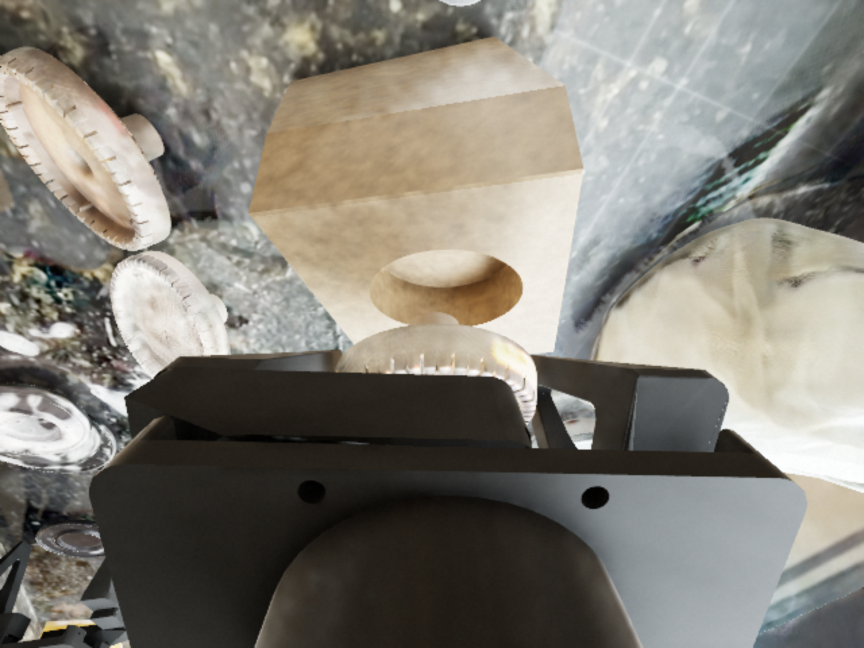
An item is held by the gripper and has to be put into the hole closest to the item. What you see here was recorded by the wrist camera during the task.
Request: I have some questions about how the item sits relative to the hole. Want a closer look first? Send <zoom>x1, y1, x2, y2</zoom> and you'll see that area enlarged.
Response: <zoom>310, 170, 650, 510</zoom>
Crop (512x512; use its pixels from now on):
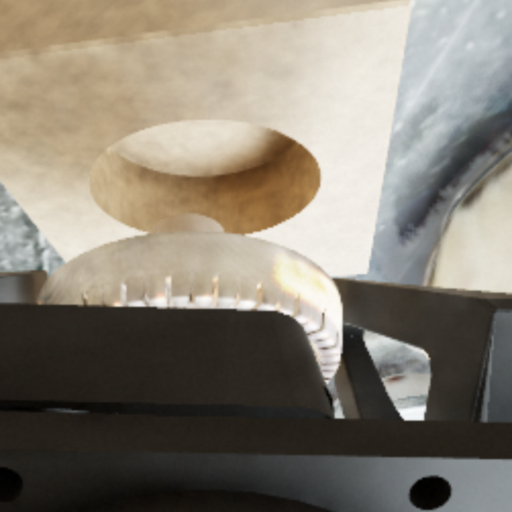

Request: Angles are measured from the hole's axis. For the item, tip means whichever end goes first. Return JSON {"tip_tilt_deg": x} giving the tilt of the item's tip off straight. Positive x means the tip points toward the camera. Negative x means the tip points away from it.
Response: {"tip_tilt_deg": -9}

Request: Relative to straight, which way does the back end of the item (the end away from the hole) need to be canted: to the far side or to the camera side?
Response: Far side

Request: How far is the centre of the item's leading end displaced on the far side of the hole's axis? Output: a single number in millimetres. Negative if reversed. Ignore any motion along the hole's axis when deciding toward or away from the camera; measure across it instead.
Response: 0.4

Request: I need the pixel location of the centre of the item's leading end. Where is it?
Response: (187, 234)

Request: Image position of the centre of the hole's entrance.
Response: (204, 188)

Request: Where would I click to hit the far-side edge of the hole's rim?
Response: (204, 239)

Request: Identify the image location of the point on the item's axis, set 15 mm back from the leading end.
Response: (188, 285)

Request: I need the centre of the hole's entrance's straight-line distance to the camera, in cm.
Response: 17.8 cm

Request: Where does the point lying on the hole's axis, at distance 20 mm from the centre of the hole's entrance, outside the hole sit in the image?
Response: (206, 257)

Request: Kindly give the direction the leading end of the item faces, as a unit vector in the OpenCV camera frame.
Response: [-0.01, -0.81, 0.59]
